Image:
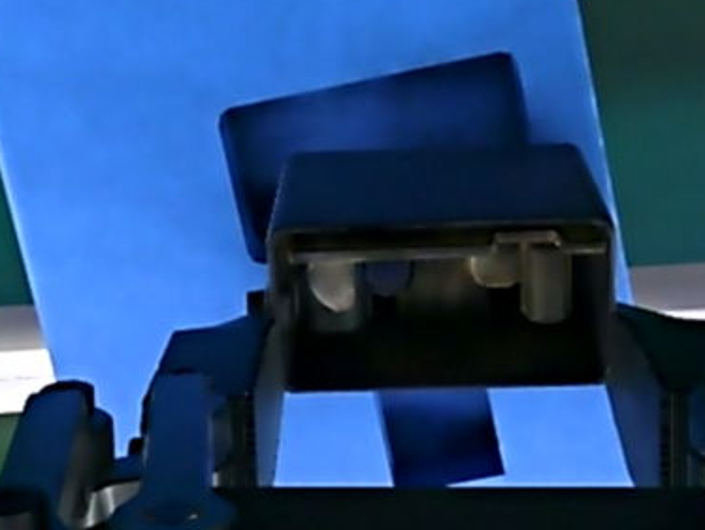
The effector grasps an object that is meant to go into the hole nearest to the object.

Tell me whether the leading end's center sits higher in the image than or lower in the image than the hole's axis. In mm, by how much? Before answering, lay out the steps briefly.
Leading end at x=434, y=220, hole at x=381, y=159
Gap along the axis ≈ 2.7 mm
Pushed straight in, it lands at x=433, y=216
Its miss has a component of 56.7 px down in the image
Scale that way ≈ 5.77 px/mm
Offset = 56.7 / 5.77 = 9.8 mm
=> Lower, 9.8 mm
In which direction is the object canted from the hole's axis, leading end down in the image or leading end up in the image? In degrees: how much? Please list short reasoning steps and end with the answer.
Leading end at x=434, y=220
30 mm back along its center line: x=440, y=282
If it were straight, that would be at x=444, y=270
The difference has a component of 12.4 px down in the image
At about 6.48 px/mm, that's 12.4 / 6.48 = 1.9 mm
Its rear end leans asin(1.9 / 30) = 4° that way, so its leading end points up in the image
=> Up, 4°
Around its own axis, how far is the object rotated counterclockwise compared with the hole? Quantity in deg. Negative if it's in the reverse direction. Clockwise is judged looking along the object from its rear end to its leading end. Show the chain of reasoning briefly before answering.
Across its leading end, its midline runs from x=287, y=224 to x=583, y=215
Matched to the hole, that would run from x=290, y=248 to x=580, y=191
So it's rolled about 10° clockwise
=> -10
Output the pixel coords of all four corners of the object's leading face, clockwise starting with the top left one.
x=283, y=150, x=582, y=140, x=583, y=289, x=290, y=298
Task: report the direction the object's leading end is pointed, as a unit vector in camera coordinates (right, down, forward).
[0.03, -0.25, 0.97]
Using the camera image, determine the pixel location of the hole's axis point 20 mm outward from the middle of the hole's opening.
x=382, y=186
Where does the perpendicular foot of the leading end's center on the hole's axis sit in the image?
x=381, y=162
